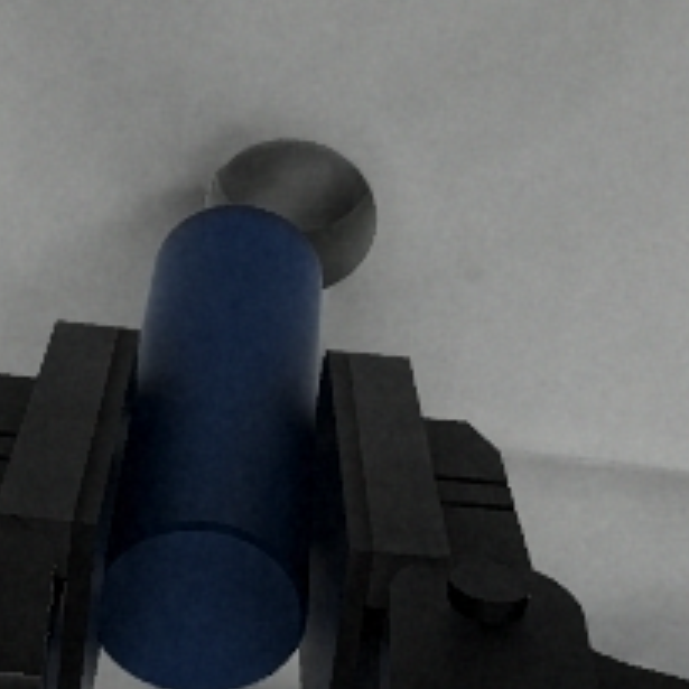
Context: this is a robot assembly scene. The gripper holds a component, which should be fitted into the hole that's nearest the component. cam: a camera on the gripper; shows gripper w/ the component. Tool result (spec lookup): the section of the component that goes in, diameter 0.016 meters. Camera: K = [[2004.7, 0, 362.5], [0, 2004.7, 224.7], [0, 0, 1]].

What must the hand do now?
Shift the component 4.4 mm to the right and 2.5 mm toward the viewer. Then guide it straight in.
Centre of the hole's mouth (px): (289, 218)
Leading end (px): (237, 277)
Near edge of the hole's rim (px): (298, 140)
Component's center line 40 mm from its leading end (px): (209, 532)
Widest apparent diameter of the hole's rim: 171 px
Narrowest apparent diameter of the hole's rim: 152 px
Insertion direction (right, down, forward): [0.00, -0.45, 0.89]
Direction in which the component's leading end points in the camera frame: [0.00, -0.47, 0.88]
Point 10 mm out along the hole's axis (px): (286, 266)
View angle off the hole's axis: 27°
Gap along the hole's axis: 8.4 mm
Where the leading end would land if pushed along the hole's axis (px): (242, 236)
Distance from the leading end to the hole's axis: 5.1 mm
